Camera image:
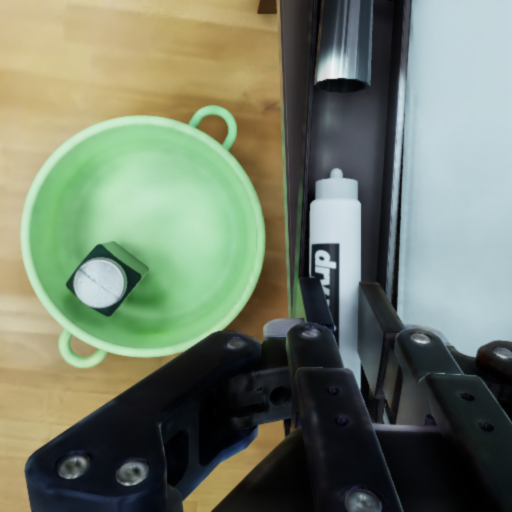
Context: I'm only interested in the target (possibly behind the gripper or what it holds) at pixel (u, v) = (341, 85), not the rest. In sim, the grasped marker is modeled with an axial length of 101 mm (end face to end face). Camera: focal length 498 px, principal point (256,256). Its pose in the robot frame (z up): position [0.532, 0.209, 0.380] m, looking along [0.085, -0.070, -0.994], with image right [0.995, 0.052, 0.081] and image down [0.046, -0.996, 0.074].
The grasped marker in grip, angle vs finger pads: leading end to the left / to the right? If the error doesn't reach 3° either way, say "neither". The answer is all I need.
neither
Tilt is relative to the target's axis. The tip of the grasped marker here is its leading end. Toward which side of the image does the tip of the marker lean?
Left
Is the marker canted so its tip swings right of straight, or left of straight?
Left
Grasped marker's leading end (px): (336,168)
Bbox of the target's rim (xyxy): [318, 79, 365, 91]
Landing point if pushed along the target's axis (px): (341,88)
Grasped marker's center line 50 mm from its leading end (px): (335,312)
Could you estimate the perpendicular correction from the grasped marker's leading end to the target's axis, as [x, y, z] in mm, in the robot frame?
[-0.7, 0.0, 3.0]
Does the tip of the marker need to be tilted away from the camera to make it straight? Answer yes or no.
no
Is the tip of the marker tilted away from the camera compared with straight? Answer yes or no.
yes
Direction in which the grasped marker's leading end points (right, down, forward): [0.02, -1.00, 0.05]
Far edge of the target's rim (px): (341,91)
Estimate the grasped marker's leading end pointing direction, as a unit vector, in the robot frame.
[-0.03, 0.99, -0.12]
